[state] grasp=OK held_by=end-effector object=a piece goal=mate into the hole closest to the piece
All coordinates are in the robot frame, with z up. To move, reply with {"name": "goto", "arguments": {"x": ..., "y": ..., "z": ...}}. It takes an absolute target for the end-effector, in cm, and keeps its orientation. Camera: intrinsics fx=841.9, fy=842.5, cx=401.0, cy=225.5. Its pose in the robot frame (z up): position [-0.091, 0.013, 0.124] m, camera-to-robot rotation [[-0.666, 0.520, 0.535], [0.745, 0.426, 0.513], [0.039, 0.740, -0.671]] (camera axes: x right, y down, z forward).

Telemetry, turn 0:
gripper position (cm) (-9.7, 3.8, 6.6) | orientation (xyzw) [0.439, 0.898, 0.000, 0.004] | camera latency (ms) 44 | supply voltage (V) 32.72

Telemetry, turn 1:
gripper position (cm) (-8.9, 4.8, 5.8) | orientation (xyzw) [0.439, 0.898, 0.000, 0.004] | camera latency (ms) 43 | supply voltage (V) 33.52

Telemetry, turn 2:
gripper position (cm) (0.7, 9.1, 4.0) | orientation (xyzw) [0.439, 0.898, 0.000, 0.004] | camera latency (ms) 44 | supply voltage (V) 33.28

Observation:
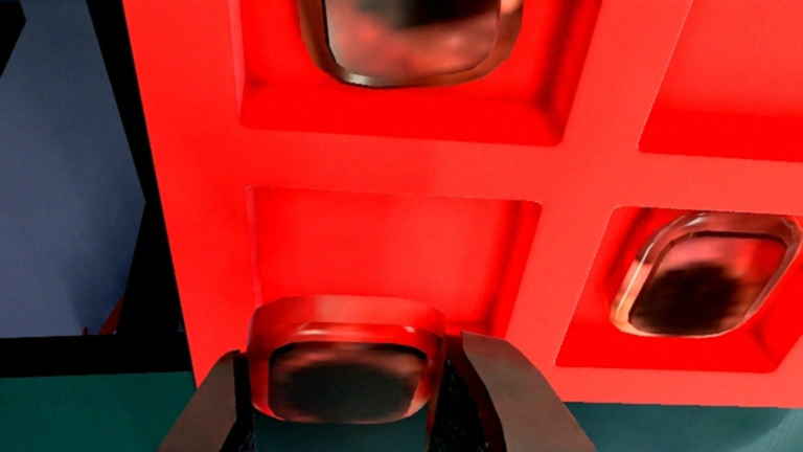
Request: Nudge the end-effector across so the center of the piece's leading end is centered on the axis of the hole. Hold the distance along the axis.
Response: {"name": "goto", "arguments": {"x": 0.7, "y": 10.1, "z": 4.0}}
